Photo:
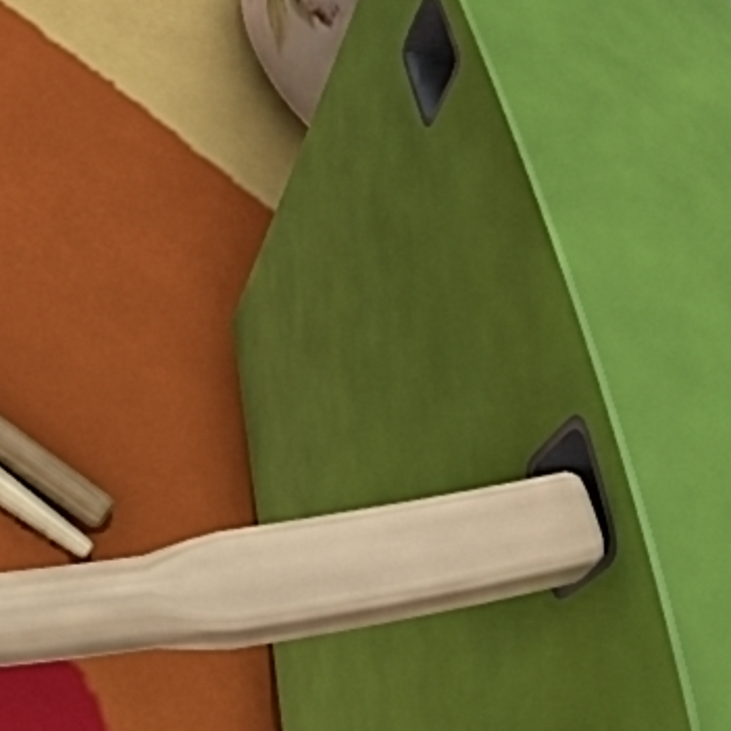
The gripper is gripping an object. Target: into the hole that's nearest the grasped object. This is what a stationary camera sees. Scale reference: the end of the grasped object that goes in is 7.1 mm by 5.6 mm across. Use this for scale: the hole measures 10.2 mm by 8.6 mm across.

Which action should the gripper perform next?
Tilt the object's back end 7° up in the image and 7° toward the camera, pivoting on its leading end. Shift the object 1 mm up in the image and 3 mm away from the camera. Then push it straight in.
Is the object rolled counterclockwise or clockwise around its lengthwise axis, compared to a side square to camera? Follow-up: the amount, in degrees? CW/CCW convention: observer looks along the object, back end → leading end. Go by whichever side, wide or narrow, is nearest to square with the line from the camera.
counterclockwise, 19°
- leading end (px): x=585, y=524
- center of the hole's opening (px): x=568, y=508
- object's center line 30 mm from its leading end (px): x=163, y=600
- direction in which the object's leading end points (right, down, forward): [0.99, -0.11, 0.06]
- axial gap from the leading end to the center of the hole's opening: 1 mm
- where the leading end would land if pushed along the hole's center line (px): x=593, y=524
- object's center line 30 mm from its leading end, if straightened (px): x=167, y=542
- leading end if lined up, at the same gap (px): x=560, y=508
